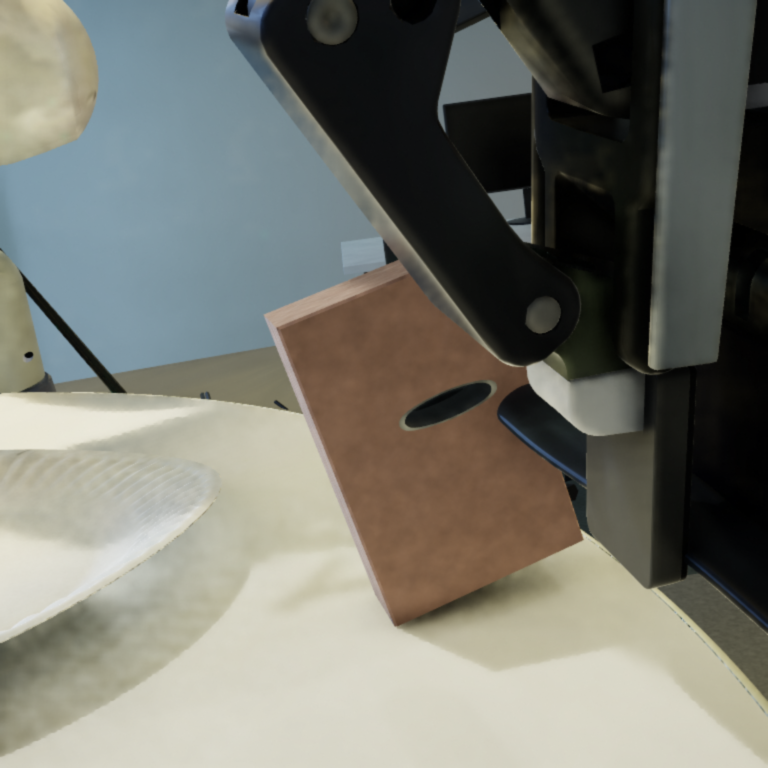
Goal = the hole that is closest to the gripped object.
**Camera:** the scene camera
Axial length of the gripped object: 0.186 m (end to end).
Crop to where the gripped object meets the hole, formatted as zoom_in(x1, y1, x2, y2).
zoom_in(380, 250, 660, 530)
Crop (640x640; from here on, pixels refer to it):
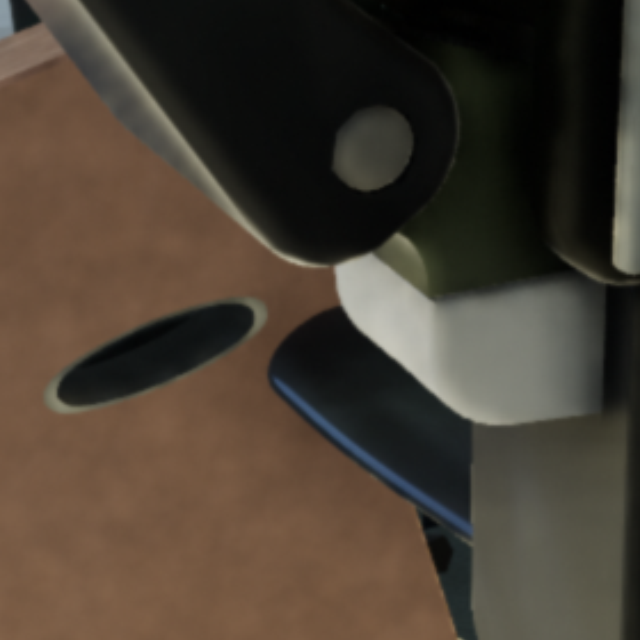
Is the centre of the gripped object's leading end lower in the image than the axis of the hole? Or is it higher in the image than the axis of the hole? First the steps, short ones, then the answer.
Leading end at [326, 320], hole at [156, 354]
Gap along the axis ≈ 17.4 mm
Pushed straight in, it lands at [265, 285]
Its miss has a component of 63.0 px up in the image
Scale that way ≈ 9.34 px/mm
Offset = 63.0 / 9.34 = 6.7 mm
=> higher
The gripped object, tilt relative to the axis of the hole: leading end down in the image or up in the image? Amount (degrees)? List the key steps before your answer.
Leading end at [326, 320]
30 mm back along its center line: [463, 422]
If it were straight, that would be at [453, 392]
The difference has a component of 30.4 px down in the image
At about 11.15 px/mm, that's 30.4 / 11.15 = 2.7 mm
Its tail end leans asin(2.7 / 30) = 5° that way, so its leading end points up in the image
=> up, 5°
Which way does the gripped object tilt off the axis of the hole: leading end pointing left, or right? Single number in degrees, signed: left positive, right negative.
2
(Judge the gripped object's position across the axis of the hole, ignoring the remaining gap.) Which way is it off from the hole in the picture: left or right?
Right
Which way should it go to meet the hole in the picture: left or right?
Left
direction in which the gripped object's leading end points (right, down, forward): [-0.28, -0.29, 0.91]
